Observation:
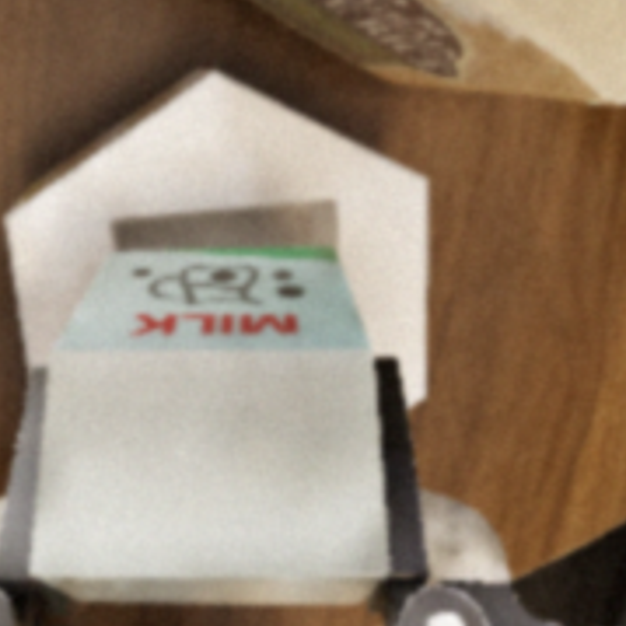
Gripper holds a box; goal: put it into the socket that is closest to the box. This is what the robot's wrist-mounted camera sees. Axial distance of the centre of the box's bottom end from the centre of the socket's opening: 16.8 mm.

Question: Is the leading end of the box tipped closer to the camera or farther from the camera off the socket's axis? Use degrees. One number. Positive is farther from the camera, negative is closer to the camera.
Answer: 0

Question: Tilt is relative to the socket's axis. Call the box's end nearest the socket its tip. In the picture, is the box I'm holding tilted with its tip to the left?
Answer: No

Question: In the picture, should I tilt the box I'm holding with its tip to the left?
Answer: Yes

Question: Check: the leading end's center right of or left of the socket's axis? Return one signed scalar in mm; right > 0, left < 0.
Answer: -4

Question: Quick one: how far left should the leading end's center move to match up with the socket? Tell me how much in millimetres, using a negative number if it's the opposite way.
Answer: -4

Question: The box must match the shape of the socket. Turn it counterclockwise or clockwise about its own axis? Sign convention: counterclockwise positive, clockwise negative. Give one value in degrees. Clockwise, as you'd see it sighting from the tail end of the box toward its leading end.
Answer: 1

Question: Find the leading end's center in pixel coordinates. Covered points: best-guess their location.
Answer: [225, 347]

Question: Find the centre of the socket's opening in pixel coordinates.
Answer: [232, 314]

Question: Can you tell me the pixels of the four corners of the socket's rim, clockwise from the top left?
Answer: [107, 219], [337, 198], [342, 398], [131, 425]

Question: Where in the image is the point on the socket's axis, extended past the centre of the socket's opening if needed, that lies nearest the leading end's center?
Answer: [241, 337]

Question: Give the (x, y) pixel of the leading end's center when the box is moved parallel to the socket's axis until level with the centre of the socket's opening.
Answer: [217, 323]

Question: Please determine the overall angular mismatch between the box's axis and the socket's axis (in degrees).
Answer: 10 deg
